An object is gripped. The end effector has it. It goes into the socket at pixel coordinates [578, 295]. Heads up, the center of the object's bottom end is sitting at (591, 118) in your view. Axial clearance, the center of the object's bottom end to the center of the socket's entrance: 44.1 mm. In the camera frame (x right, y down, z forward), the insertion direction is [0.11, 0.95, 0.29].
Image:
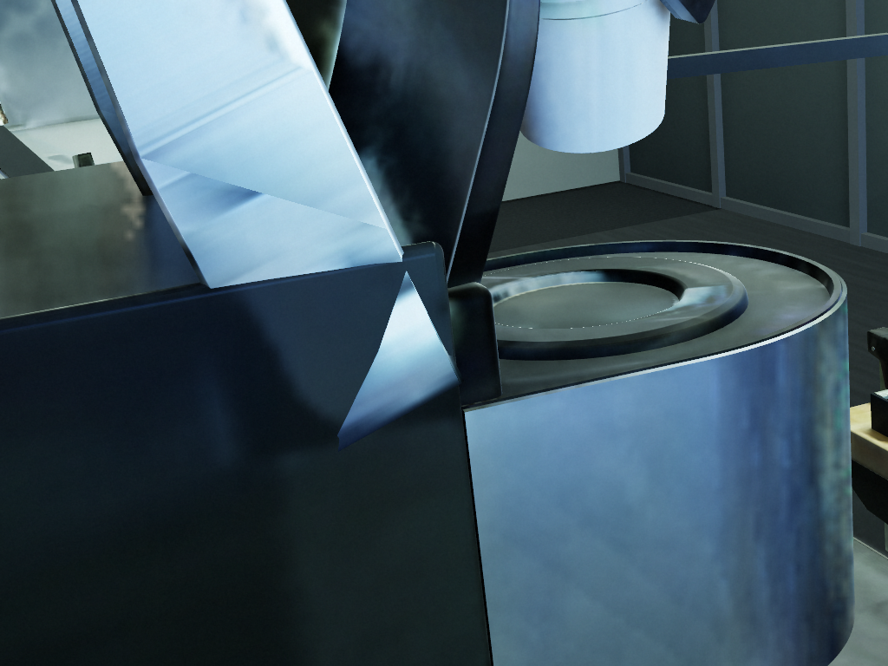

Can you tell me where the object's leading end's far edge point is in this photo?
(587, 84)

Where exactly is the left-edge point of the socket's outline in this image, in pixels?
(473, 303)

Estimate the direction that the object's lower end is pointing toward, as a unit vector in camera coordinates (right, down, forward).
[0.14, 0.78, 0.61]

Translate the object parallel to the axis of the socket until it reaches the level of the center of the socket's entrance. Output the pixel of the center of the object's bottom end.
(603, 285)

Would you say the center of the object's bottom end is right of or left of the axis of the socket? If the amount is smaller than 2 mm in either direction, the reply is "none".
Right

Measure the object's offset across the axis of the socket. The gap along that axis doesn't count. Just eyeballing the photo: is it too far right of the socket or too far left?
It's too far right.

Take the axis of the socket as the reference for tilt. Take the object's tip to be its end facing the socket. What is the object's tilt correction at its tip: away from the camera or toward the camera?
The tip needs 21.1° toward the camera.

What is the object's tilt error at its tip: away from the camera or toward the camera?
The tip is off by 21.1° away from the camera.

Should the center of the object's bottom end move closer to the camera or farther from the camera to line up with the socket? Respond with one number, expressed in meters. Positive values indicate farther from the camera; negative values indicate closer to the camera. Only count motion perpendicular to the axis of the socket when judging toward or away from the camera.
-0.0073

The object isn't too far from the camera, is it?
Yes, it is.
